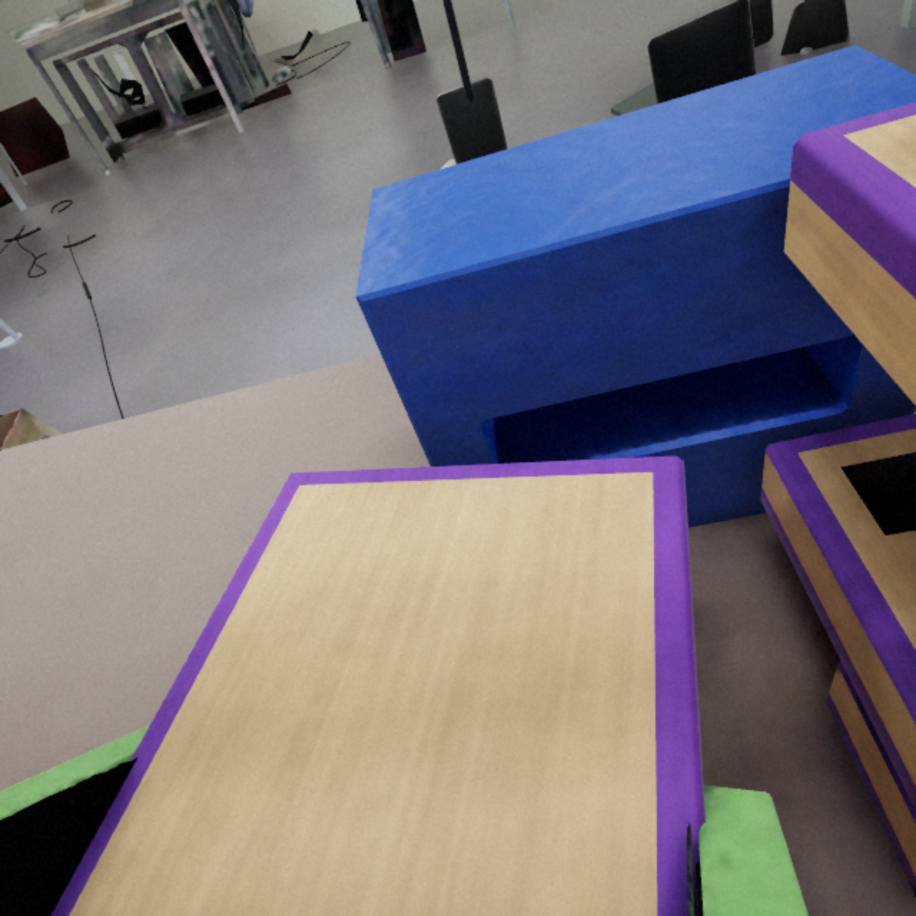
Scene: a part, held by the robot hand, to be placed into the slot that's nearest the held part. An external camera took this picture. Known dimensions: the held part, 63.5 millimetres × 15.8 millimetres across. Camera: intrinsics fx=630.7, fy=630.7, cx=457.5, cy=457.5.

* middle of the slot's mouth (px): (664, 416)
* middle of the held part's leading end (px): (476, 495)
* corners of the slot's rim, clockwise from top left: (479, 421), (864, 333), (847, 412), (501, 485)
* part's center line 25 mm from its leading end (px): (442, 631)
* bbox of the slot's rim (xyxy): [479, 333, 864, 485]
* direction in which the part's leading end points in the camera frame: [0.21, -0.69, 0.70]
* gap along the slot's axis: 0.0180 m
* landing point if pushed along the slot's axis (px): (471, 422)
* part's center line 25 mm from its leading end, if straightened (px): (487, 635)
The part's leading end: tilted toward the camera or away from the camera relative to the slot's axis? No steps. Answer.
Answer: away
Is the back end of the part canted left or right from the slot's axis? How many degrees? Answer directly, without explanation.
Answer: 13° left
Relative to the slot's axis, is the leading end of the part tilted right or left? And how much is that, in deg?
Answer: 13° right
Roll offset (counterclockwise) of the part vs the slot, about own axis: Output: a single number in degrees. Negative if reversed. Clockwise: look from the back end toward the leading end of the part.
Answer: 0
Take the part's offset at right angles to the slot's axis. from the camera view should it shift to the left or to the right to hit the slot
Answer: to the right
